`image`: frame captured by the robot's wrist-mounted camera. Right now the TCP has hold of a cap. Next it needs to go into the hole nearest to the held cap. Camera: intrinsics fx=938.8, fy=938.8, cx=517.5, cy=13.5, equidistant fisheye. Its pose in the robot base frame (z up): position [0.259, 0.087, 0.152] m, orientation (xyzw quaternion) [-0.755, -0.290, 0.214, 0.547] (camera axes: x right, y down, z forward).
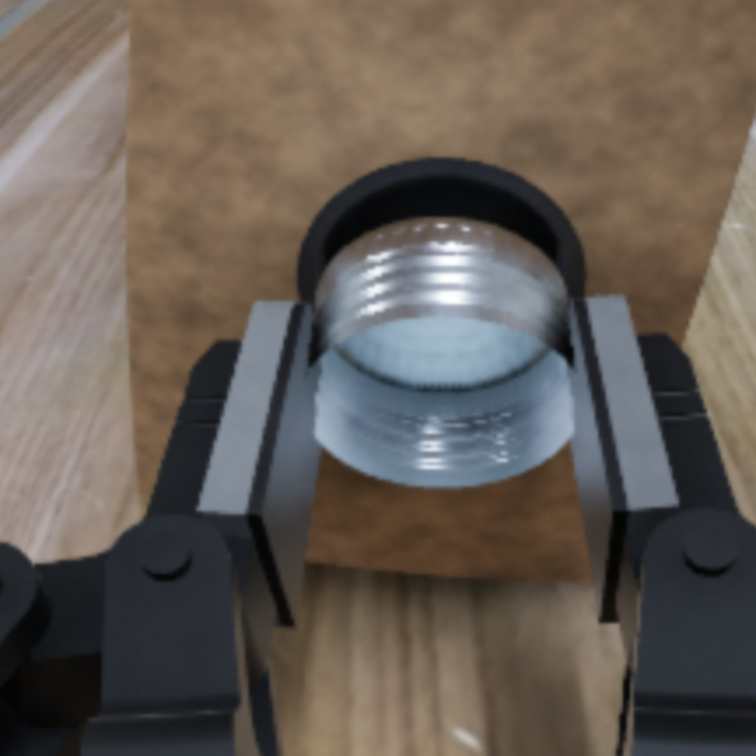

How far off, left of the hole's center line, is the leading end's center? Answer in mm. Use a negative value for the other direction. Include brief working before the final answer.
Leading end at (442, 308), hole at (441, 286)
Gap along the axis ≈ 5.5 mm
Pushed straight in, it lands at (441, 286)
Its miss has a component of 0.3 px left
Scale that way ≈ 6.93 px/mm
Offset = 0.3 / 6.93 = 0.0 mm
Final answer: 0.0

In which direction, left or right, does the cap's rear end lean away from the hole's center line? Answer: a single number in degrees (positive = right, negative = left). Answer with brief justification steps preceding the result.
Leading end at (442, 308)
10 mm back along its center line: (442, 362)
If it were straight, that would be at (443, 353)
The difference has a component of 1.0 px left
At about 7.65 px/mm, that's 1.0 / 7.65 = 0.1 mm
Its rear end leans asin(0.1 / 10) = 1° that way, so its leading end points right
Final answer: -1

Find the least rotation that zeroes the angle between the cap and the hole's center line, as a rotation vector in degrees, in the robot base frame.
[-7, -7, 1]

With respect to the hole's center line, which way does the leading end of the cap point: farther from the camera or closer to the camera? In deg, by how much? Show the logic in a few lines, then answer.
If it were straight, the cap would be seen about 36° from end-on
It's seen about 46° from end-on
Its rear end leans 46 - 36 = 10° farther from the camera, so its leading end points closer to the camera
Final answer: 10° closer

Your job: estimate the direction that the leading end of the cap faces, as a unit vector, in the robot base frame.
[-0.71, 0.69, 0.17]
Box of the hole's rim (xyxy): [315, 176, 567, 381]
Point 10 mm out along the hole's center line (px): (442, 327)
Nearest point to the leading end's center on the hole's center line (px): (442, 308)
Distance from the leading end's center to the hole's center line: 0.1 mm
